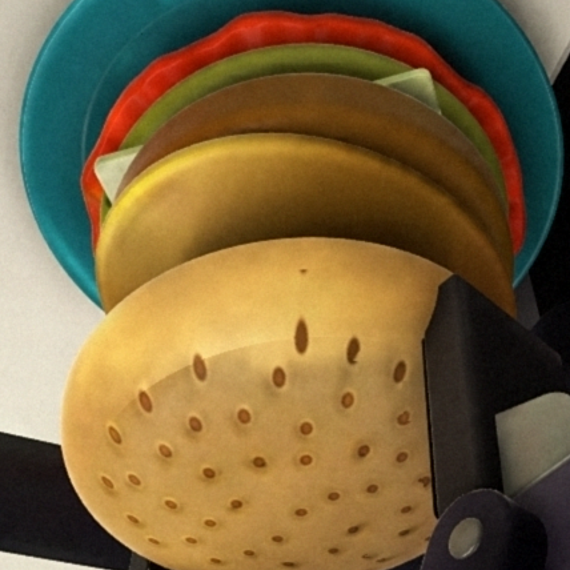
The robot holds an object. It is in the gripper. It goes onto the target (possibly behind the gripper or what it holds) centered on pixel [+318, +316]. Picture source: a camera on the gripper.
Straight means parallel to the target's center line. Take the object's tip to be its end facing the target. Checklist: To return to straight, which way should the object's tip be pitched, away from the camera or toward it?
The tip should be pitched 3.5° away from the camera.
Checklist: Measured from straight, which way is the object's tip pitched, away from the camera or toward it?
The tip is pitched 3.5° toward the camera.
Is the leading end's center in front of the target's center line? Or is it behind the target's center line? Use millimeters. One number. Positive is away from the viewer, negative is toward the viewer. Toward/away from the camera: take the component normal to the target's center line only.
3
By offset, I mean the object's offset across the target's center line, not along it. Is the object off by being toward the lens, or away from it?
Away from the lens, 3 mm.
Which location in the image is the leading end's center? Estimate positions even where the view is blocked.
[298, 404]
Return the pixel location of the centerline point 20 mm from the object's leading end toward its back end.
[310, 511]
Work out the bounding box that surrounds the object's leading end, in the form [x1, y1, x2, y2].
[69, 231, 514, 526]
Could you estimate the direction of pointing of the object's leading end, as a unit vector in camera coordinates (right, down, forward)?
[-0.14, -0.78, 0.61]
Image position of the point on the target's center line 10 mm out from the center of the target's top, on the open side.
[319, 359]
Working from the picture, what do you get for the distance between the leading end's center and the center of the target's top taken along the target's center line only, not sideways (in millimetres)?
16 mm
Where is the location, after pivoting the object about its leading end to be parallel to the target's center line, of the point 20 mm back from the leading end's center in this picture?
[299, 506]
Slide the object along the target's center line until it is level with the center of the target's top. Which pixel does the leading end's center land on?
[298, 332]
